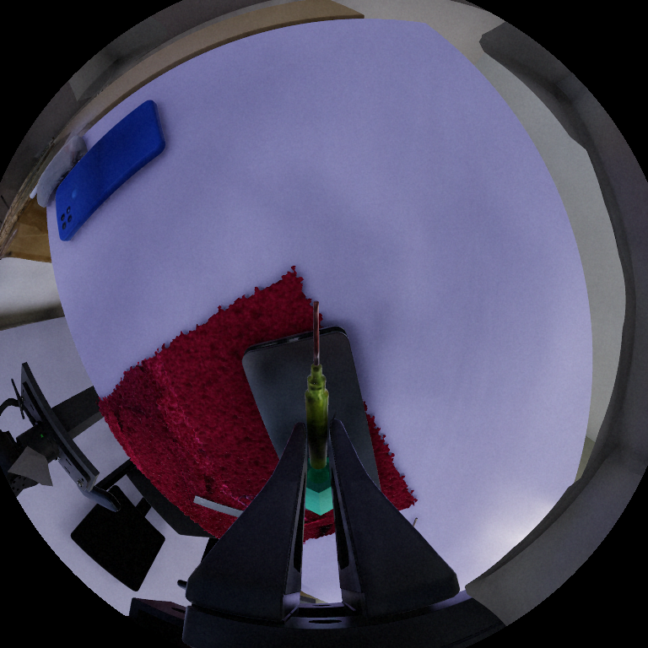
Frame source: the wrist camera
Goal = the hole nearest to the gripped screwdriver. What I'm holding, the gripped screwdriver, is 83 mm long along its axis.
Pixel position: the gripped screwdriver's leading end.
[318, 463]
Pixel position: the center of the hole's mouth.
[318, 474]
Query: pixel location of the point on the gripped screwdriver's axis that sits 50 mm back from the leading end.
[316, 387]
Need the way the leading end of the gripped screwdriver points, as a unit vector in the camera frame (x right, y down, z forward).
[0.00, 0.91, 0.41]
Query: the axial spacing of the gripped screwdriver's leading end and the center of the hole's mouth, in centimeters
0.2 cm
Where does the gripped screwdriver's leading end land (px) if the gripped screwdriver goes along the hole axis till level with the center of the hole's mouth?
[318, 465]
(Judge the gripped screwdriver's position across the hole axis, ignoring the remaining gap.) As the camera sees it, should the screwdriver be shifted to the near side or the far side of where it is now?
the near side
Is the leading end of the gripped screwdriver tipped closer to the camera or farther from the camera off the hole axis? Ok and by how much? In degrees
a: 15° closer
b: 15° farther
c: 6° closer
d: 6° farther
c
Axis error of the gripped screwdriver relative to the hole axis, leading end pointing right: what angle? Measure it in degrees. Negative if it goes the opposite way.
-1
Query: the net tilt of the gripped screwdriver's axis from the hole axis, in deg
6°
